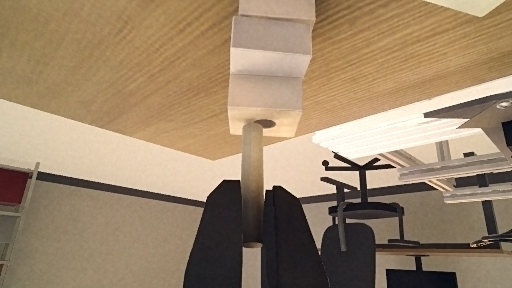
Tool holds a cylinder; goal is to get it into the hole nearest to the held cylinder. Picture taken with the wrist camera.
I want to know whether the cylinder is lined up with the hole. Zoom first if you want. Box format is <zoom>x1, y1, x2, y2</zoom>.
<zoom>200, 110, 300, 210</zoom>
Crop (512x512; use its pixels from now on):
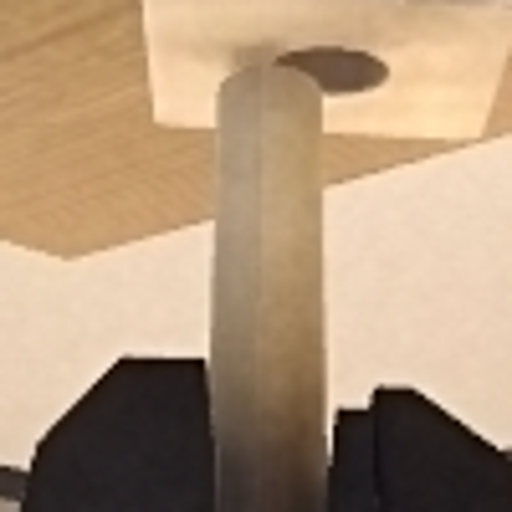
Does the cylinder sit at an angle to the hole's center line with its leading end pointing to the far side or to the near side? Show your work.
If it were straight, the cylinder would be seen about 68° from end-on
It's seen about 55° from end-on
Its tail end leans 68 - 55 = 13° to the near side, so its leading end points to the far side
Answer: far side
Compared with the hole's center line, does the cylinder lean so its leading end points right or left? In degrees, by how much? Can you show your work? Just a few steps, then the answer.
Leading end at [269, 95]
30 mm back along its center line: [267, 431]
If it were straight, that would be at [252, 455]
The difference has a component of 14.8 px right
At about 13.3 px/mm, that's 14.8 / 13.3 = 1.1 mm
Its tail end leans asin(1.1 / 30) = 2° that way, so its leading end points left
Answer: 2° left
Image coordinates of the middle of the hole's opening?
[329, 73]
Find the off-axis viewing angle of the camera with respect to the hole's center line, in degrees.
67
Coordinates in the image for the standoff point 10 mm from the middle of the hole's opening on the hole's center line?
[325, 186]
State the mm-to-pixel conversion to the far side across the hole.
4.7
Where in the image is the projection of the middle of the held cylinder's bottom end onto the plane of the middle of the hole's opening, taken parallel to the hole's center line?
[270, 68]
